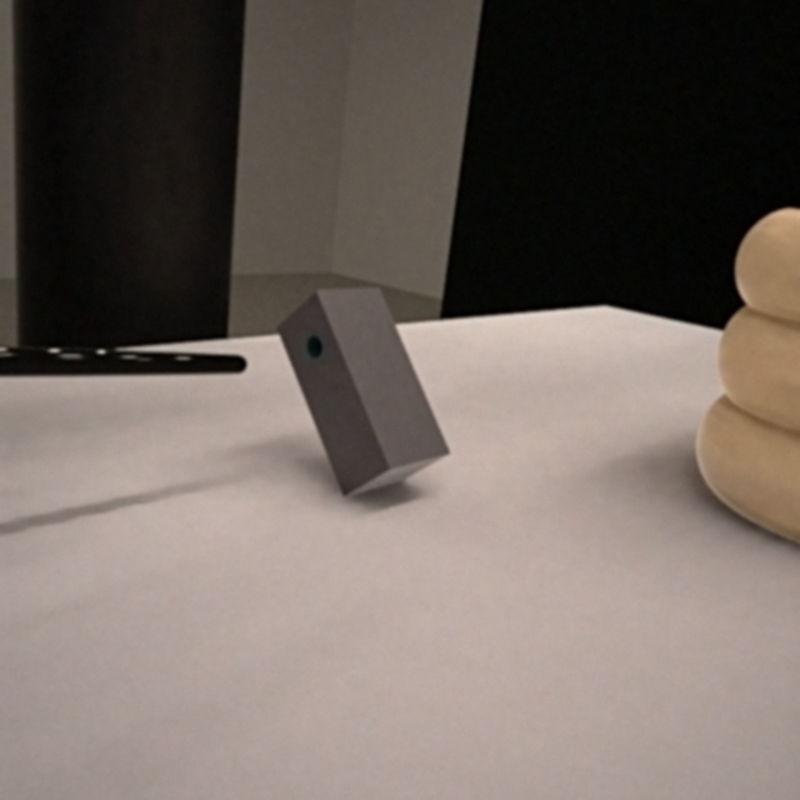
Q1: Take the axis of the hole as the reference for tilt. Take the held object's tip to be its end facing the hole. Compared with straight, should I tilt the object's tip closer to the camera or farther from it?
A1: Closer to the camera.
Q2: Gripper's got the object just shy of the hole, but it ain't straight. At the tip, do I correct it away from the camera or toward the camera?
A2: Toward
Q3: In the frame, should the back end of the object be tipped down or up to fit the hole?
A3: down
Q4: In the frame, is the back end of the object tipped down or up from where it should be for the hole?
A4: up
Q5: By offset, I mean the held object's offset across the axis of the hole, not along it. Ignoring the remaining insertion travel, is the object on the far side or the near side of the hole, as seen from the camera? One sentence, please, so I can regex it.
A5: It is on the near side.
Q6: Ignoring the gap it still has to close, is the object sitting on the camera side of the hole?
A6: Yes
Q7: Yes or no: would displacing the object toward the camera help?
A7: No
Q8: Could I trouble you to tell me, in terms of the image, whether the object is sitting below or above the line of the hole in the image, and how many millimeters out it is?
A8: Below, 2.8 mm
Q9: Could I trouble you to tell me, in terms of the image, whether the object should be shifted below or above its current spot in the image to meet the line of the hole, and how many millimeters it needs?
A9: Above, 2.8 mm
